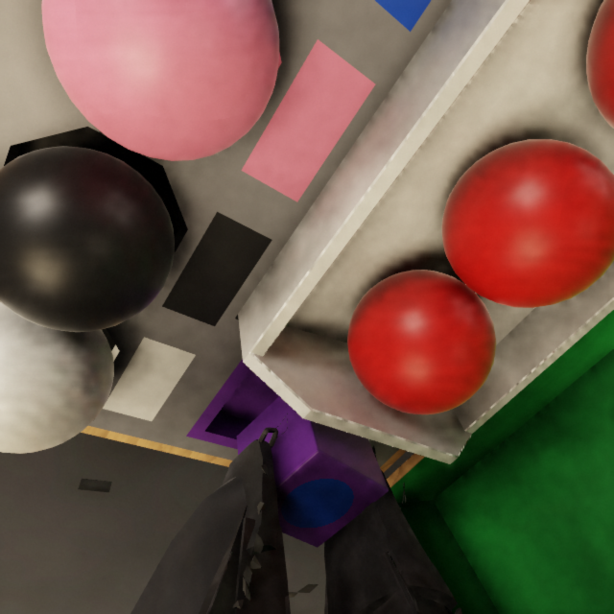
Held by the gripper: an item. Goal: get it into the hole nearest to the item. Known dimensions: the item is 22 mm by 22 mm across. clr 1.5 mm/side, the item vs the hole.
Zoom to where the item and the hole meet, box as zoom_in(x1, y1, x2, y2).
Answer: zoom_in(120, 240, 410, 530)
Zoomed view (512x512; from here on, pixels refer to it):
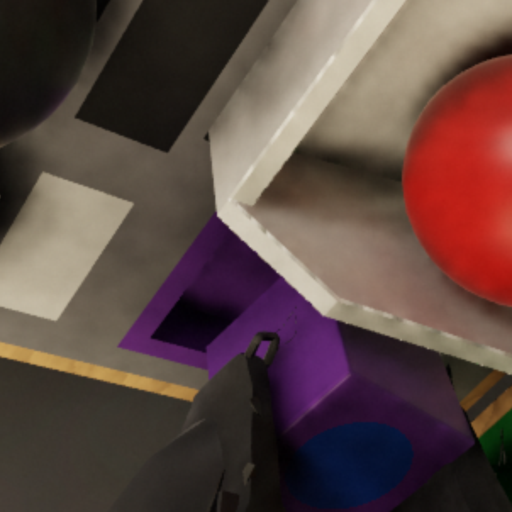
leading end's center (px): (316, 330)
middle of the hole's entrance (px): (266, 306)
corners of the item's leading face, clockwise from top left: (202, 346), (314, 241), (425, 314), (318, 407)
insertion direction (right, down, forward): [-0.18, -0.58, 0.79]
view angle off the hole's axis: 49 degrees
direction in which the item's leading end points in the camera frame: [-0.19, -0.50, 0.85]
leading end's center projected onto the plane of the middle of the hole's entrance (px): (307, 286)
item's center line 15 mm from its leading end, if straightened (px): (336, 426)

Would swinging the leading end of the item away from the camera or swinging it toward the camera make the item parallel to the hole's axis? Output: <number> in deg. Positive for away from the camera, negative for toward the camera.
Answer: -6

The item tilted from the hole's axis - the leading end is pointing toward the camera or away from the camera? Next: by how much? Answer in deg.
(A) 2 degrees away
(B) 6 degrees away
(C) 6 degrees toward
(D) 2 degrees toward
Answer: B

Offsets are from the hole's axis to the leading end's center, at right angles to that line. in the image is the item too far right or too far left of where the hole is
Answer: too far right

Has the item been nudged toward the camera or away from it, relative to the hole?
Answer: Toward it

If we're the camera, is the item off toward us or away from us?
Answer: toward us

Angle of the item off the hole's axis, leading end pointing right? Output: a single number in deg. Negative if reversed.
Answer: -1

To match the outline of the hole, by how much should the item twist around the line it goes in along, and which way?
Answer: Anticlockwise, 11°.

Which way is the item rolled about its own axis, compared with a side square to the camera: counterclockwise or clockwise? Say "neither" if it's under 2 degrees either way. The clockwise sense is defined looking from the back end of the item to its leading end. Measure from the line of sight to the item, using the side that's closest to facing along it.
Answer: counterclockwise
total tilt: 6 degrees
